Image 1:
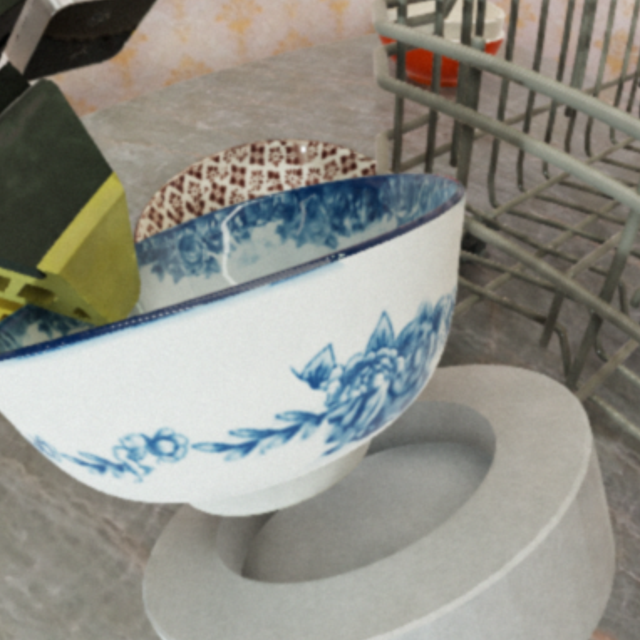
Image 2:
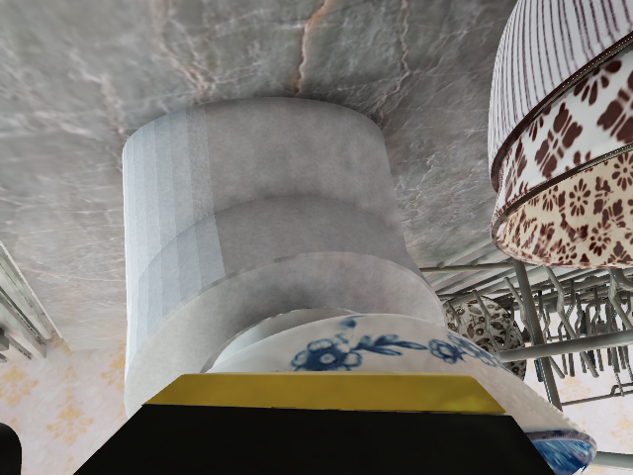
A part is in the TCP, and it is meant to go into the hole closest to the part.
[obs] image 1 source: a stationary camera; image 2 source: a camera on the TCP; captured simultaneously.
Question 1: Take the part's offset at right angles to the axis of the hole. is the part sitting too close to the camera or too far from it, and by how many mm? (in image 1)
too far from the camera, 16 mm

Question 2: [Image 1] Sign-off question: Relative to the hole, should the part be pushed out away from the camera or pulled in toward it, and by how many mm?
In toward the camera, 16 mm

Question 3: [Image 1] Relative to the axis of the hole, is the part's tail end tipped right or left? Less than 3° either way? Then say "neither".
Right

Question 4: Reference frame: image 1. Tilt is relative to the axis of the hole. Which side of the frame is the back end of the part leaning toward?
Right

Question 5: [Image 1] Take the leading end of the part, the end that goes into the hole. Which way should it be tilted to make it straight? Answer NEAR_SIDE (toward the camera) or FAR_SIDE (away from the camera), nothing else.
NEAR_SIDE

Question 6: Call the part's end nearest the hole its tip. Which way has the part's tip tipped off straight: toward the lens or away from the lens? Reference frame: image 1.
Away from the lens, by 5.3°.

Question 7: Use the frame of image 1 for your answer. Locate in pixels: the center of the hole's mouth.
(350, 479)

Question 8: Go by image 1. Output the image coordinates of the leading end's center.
(275, 458)

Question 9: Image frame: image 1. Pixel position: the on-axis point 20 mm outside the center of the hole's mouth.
(314, 404)

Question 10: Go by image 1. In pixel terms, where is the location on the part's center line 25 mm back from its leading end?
(243, 368)

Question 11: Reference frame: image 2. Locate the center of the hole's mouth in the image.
(298, 383)

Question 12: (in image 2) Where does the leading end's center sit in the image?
(291, 359)

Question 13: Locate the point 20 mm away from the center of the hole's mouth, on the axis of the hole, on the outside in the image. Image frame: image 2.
(313, 436)

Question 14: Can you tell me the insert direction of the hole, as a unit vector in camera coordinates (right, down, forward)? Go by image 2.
[-0.26, -0.57, 0.78]

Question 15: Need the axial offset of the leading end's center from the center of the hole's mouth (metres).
0.006 m

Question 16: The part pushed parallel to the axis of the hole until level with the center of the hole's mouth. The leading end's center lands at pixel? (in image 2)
(287, 343)

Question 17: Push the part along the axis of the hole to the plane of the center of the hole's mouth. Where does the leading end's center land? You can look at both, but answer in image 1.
(286, 478)
